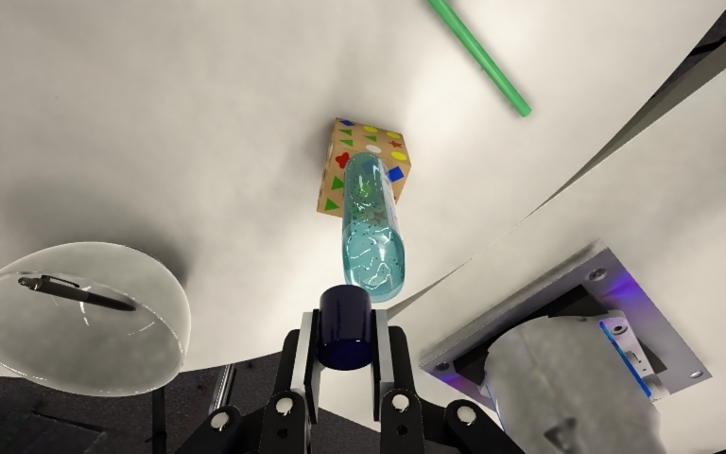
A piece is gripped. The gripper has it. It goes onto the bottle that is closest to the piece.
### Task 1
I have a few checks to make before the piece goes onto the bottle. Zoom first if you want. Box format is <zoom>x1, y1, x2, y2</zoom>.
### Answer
<zoom>260, 220, 420, 380</zoom>
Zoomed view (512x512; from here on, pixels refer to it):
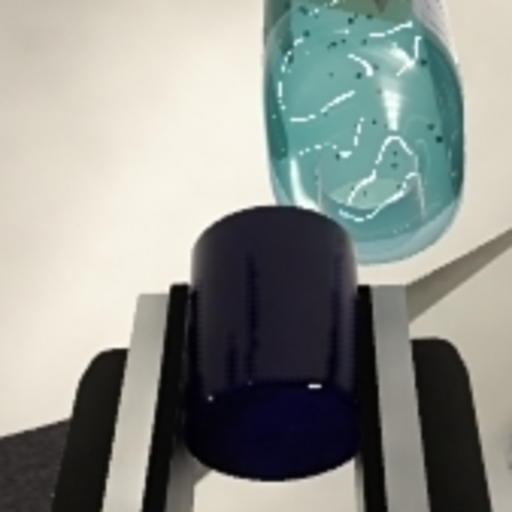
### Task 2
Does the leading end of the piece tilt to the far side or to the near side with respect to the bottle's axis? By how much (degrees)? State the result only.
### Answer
5.4° to the near side
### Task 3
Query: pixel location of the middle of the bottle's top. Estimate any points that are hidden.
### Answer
(365, 169)
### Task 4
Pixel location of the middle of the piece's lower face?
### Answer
(273, 257)
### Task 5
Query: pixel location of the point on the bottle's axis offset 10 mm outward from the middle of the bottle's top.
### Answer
(369, 217)
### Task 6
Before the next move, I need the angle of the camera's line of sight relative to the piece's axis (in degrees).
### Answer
52.3
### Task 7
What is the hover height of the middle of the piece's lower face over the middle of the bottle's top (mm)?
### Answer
17.3
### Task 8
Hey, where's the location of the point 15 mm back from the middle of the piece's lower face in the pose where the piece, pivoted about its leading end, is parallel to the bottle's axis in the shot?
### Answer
(274, 346)
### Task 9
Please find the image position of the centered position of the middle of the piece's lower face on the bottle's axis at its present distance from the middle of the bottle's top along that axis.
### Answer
(373, 255)
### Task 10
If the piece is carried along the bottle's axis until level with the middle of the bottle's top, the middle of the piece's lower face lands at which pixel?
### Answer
(273, 170)
